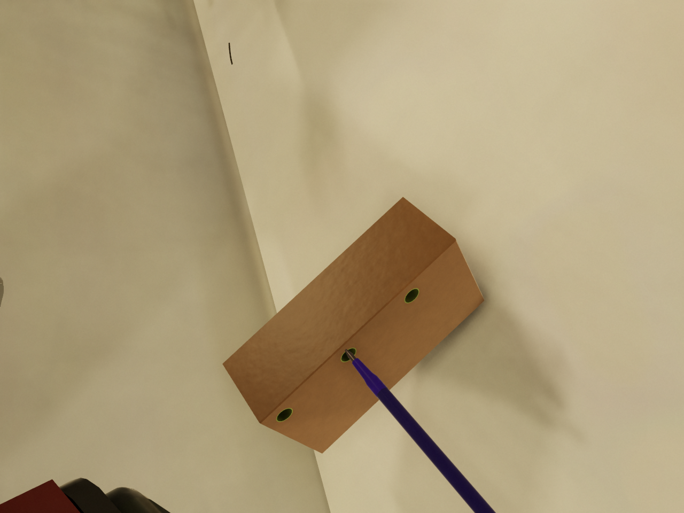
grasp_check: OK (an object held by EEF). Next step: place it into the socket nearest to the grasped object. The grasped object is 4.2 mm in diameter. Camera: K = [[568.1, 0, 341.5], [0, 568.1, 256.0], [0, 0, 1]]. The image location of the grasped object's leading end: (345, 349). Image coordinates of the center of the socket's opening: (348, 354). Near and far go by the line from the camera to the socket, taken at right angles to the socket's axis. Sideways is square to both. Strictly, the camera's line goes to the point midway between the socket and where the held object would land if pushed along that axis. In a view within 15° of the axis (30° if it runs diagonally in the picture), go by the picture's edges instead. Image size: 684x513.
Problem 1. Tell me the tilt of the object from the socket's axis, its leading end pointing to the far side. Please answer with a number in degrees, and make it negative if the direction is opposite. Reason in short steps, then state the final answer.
If it were straight, the object would be seen about 59° from end-on
It's seen about 58° from end-on
Its rear end leans 59 - 58 = 1° to the near side, so its leading end points to the far side
Final answer: 1

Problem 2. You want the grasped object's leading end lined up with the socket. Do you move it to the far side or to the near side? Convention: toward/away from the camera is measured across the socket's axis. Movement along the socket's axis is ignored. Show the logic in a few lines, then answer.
Leading end at (345, 349), socket at (348, 354)
Gap along the axis ≈ 3.4 mm
Pushed straight in, it lands at (339, 342)
Its miss has a component of 14.8 px to the near side
Scale that way ≈ 1.6 px/mm
Offset = 14.8 / 1.6 = 9.2 mm
Final answer: far side

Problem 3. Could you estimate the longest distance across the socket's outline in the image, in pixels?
17

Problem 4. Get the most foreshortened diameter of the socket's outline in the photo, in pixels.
9

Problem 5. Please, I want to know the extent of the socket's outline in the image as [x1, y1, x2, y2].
[341, 348, 355, 361]

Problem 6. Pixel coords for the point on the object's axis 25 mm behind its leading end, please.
(393, 406)

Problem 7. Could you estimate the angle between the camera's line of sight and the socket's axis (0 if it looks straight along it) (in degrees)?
59
